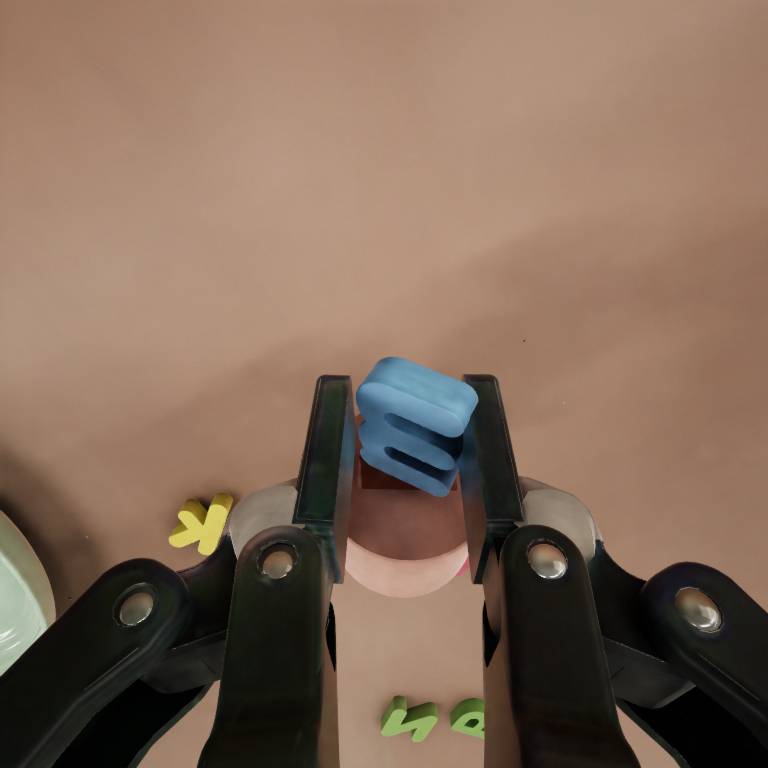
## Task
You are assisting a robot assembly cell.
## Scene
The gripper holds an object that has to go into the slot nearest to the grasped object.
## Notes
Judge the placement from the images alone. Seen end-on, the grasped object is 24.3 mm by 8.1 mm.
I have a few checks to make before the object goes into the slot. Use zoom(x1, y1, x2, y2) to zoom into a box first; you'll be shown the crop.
zoom(310, 350, 520, 560)
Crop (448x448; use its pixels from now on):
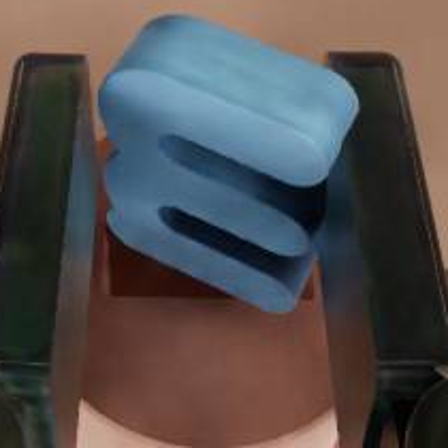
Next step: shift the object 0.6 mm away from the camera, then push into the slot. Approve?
Not yet. Twist the object 27° counterclockwise, as seen from its tail end. Then make that move, and guide it straight in.
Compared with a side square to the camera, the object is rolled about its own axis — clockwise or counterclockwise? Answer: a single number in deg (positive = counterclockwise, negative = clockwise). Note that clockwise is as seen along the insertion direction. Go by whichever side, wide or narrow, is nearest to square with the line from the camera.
-20
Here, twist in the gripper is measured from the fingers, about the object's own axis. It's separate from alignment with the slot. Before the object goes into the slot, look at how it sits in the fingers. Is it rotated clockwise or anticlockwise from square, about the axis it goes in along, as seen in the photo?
It's rotated clockwise from square.
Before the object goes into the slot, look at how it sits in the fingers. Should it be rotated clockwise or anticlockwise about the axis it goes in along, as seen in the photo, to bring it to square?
It should be rotated anticlockwise.
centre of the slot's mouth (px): (207, 261)
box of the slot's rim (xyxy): [100, 224, 314, 300]
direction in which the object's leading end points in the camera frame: [-0.01, 0.61, 0.79]
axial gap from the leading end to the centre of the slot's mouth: 3.8 mm
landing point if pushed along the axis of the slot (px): (207, 265)
